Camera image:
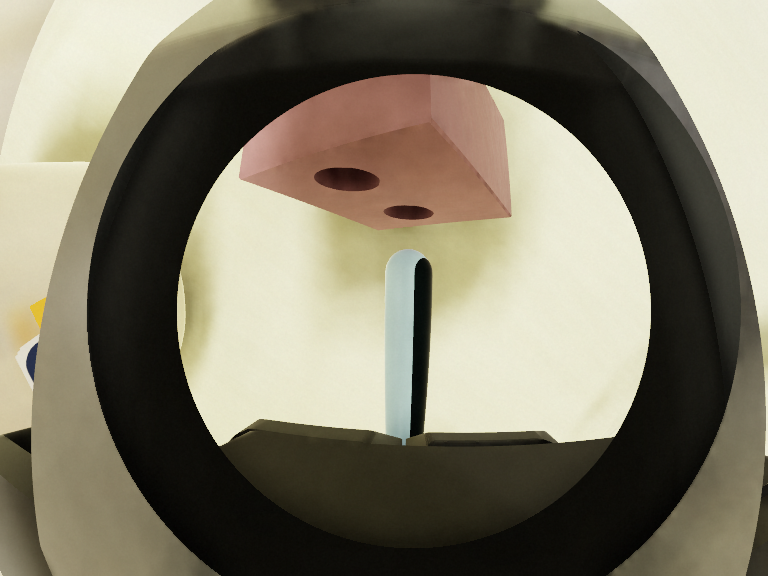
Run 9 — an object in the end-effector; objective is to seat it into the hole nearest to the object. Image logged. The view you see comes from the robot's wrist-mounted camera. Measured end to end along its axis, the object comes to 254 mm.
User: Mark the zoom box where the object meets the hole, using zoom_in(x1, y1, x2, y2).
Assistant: zoom_in(240, 100, 610, 470)
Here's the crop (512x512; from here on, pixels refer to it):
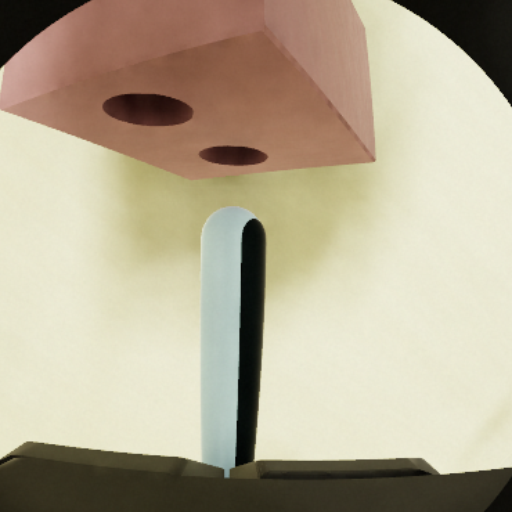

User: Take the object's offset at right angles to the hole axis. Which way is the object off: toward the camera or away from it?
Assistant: Toward the camera, 10 mm.

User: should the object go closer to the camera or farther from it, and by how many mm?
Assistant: farther from the camera, 10 mm

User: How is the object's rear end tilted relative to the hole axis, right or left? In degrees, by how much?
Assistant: 1° left

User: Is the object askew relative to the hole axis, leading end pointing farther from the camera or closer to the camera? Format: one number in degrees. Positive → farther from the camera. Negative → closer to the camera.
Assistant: 5
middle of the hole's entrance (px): [233, 156]
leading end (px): [234, 207]
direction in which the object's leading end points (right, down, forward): [0.04, -0.99, 0.15]
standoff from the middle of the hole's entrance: 14 mm
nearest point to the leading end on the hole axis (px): [232, 215]
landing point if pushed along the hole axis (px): [235, 143]
